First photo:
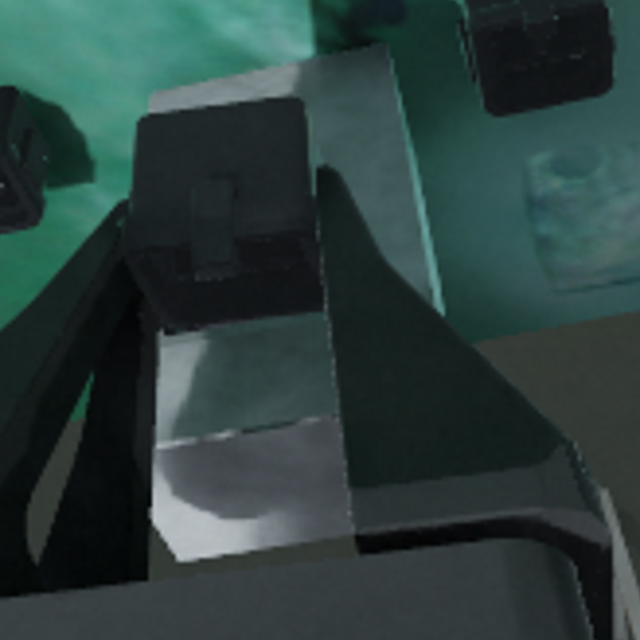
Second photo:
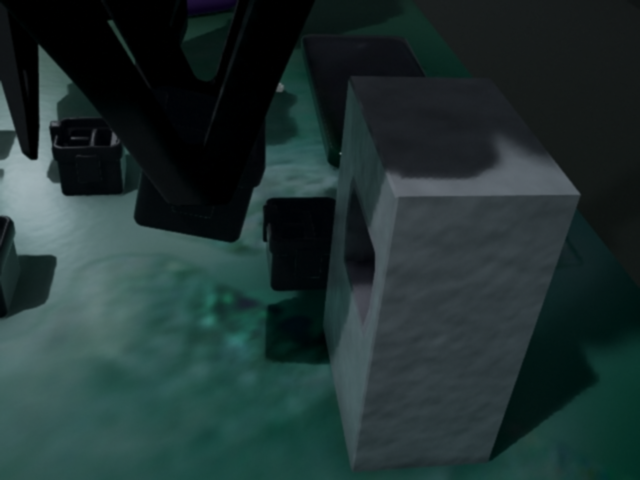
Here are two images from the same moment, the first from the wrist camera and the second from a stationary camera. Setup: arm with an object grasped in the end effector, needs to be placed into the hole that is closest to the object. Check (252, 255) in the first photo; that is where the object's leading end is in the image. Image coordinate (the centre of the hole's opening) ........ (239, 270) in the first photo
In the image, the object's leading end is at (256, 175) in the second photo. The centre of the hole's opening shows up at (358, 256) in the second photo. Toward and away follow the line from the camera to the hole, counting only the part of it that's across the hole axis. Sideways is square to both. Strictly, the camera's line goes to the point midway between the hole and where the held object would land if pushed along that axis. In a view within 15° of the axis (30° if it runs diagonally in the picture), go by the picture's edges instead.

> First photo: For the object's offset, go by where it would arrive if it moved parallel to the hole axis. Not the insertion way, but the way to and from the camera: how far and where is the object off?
21 mm too close to the camera
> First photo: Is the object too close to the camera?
Yes.
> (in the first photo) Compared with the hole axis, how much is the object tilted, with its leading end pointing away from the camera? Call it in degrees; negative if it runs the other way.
13
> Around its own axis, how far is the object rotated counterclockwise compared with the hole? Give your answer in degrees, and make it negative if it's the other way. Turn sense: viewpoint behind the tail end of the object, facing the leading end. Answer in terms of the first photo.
-2
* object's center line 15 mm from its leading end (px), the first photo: (233, 212)
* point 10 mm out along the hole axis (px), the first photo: (226, 238)
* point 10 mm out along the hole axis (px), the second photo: (321, 256)
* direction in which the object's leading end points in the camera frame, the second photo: [0.96, 0.19, 0.22]
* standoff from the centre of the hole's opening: 27 mm
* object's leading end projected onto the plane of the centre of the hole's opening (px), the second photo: (360, 174)
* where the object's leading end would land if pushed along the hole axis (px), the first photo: (289, 346)
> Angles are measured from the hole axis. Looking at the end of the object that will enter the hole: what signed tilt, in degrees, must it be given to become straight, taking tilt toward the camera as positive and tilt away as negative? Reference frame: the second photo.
4°
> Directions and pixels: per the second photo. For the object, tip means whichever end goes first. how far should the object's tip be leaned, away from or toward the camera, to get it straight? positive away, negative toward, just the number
-4°
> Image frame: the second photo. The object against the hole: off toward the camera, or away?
toward the camera
